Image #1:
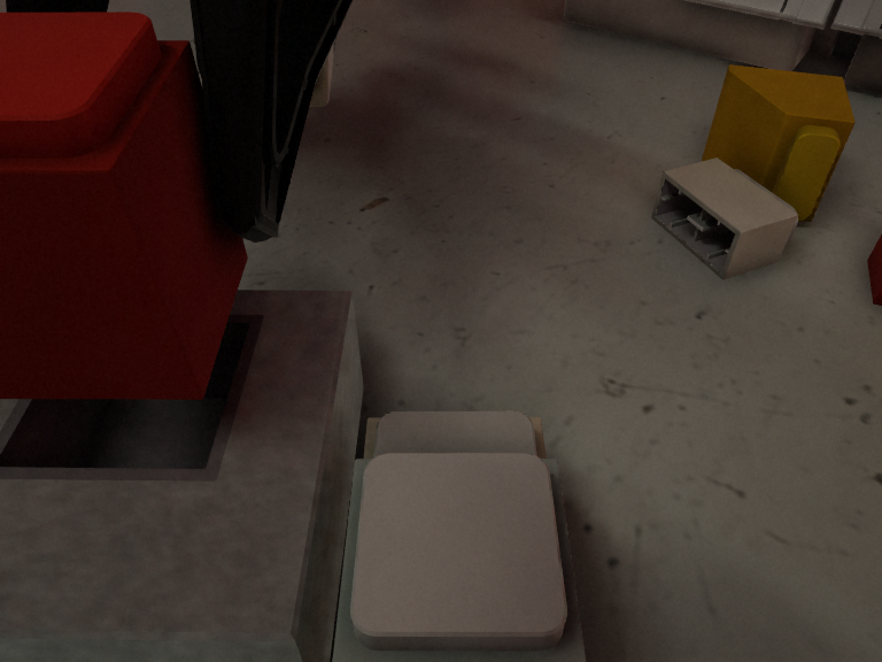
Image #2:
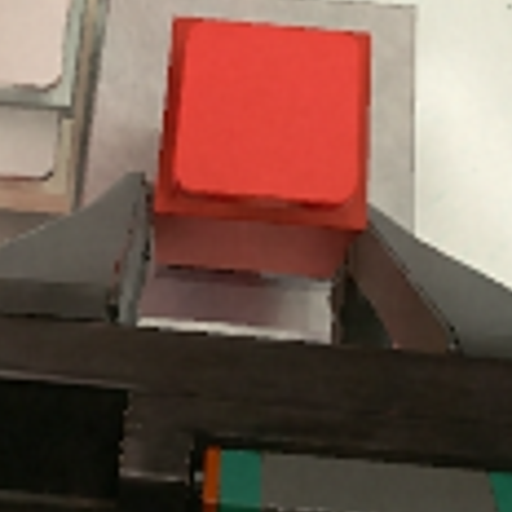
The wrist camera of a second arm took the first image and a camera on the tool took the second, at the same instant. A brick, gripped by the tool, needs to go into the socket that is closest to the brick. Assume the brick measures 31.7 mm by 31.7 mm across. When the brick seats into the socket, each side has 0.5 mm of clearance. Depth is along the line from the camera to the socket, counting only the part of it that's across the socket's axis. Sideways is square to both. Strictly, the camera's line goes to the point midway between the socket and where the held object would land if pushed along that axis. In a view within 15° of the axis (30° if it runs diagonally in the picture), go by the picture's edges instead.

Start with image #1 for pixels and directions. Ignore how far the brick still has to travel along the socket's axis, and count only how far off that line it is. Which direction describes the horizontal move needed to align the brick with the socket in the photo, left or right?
Left
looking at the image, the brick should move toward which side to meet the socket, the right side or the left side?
the left side
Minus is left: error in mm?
3.3 mm
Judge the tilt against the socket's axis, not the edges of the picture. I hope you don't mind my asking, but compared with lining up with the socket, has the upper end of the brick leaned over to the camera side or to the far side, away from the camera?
Camera side
